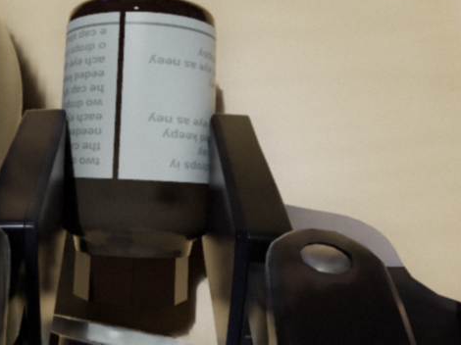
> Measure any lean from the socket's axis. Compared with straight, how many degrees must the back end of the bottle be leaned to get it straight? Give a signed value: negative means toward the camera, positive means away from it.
+10.4°

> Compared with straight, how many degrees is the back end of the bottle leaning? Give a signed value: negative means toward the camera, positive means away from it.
-10.4°

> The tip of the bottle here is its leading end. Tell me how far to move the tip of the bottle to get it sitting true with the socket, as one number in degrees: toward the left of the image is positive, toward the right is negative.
7.7°
